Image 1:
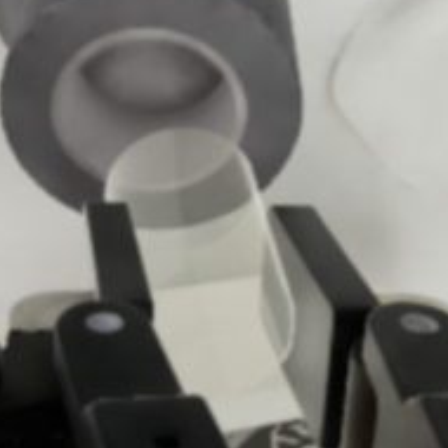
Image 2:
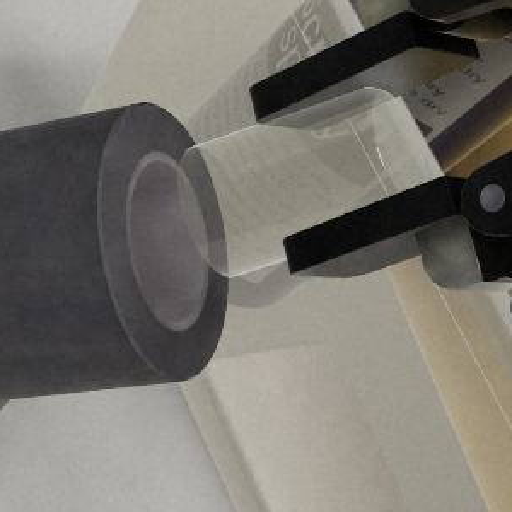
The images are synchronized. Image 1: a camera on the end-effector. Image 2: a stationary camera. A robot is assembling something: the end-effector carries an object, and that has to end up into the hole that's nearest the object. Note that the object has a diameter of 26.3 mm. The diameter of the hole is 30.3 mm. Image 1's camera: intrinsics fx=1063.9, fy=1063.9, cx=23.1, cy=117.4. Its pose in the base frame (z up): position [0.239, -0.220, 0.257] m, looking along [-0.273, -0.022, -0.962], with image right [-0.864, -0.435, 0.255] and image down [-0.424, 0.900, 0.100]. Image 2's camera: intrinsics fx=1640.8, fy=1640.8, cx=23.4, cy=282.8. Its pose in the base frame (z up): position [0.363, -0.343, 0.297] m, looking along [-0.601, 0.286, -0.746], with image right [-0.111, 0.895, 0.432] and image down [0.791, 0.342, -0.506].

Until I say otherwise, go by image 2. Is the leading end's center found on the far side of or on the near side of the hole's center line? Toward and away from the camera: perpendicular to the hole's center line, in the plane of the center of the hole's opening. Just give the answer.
Far side
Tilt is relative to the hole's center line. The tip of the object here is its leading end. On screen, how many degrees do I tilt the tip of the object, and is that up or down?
9°, up
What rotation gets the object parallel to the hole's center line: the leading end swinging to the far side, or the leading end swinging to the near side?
Near side
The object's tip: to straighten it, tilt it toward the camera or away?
Toward, by 2°.
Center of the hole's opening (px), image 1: (147,113)
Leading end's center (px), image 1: (179,191)
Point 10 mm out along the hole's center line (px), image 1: (144,146)
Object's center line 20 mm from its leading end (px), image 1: (195,261)
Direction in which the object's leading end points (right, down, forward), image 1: [0.00, -0.50, 0.86]
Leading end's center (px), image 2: (214,211)
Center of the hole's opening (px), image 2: (169,241)
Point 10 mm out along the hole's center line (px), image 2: (218,233)
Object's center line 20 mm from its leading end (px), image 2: (306,180)
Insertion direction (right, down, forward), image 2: [-0.85, 0.12, 0.51]
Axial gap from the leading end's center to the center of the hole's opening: 3.4 mm
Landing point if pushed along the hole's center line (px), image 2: (198,214)
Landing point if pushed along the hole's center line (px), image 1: (179,180)
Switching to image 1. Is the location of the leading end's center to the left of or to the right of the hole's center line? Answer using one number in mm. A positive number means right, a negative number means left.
6.3
